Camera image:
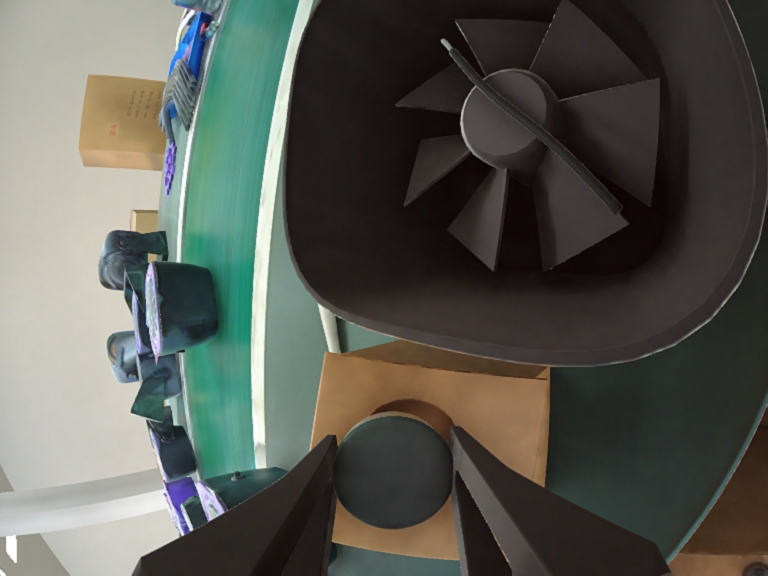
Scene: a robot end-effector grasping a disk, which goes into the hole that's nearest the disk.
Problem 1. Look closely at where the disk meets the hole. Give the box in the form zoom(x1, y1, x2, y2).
zoom(290, 340, 510, 560)
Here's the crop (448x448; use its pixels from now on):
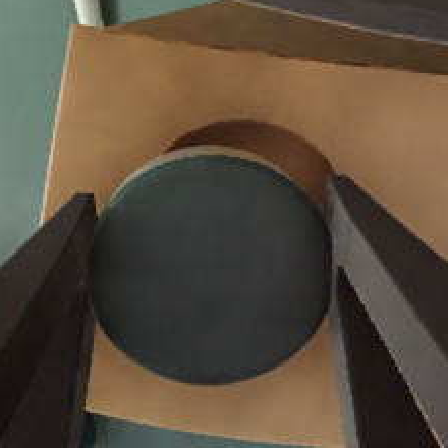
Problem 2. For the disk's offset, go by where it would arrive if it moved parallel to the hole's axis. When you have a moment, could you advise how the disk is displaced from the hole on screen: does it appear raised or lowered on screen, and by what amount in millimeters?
Lowered, 3 mm
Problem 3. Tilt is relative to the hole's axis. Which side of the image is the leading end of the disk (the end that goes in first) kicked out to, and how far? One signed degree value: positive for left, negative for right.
5°
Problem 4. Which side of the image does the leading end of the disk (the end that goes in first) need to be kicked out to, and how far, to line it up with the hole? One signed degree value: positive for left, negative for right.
-5°
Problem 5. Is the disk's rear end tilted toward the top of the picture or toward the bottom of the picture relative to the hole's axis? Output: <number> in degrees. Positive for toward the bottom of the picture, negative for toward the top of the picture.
1
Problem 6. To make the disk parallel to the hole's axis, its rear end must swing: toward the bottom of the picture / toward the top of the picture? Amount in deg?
up, 1°
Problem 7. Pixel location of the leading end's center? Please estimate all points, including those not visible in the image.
[209, 252]
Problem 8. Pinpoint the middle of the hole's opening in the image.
[240, 228]
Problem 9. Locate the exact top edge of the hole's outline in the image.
[240, 120]
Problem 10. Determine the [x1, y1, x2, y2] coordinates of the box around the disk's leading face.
[97, 145, 320, 352]
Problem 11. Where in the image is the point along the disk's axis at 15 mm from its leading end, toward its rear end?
[210, 277]
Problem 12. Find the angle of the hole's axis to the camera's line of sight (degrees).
12°
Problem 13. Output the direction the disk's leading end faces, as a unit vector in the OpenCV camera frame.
[0.01, 0.25, 0.97]
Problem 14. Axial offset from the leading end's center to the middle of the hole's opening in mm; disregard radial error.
Can't tell exactly when looking along the axis: roughly 1 to 15 mm. A side view would settle it.
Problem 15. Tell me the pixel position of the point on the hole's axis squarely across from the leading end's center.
[239, 236]
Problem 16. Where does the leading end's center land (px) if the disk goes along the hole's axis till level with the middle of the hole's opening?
[212, 243]
